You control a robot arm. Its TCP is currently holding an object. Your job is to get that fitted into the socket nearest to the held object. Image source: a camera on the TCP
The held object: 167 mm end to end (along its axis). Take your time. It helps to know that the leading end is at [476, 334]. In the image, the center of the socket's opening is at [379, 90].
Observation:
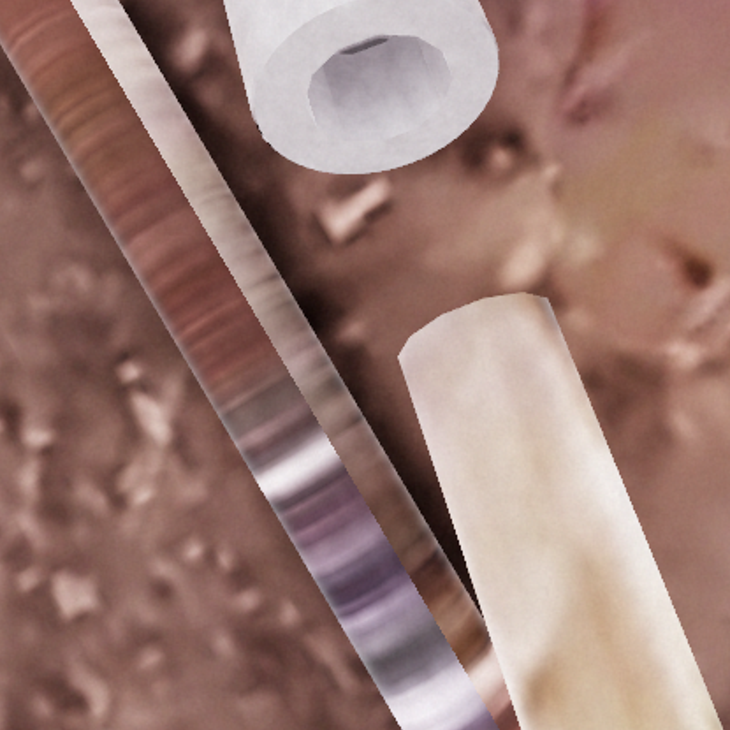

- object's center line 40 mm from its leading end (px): [608, 692]
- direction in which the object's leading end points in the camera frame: [-0.35, -0.83, 0.44]
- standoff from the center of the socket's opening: 37.8 mm
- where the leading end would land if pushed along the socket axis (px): [393, 99]
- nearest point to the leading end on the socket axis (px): [462, 328]
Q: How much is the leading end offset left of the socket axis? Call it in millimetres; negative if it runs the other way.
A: -1.3
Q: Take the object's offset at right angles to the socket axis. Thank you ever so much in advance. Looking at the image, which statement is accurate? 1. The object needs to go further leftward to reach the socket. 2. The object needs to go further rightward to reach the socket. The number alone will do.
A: 1
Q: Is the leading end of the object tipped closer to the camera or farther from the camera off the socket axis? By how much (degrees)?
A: closer, 8 degrees
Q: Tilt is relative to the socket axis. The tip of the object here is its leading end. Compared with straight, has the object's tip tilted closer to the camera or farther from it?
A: Closer to the camera.
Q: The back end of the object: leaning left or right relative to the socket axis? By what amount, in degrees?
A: right, 1 degree
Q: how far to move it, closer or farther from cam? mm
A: closer, 2.4 mm
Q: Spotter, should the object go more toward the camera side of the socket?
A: Yes
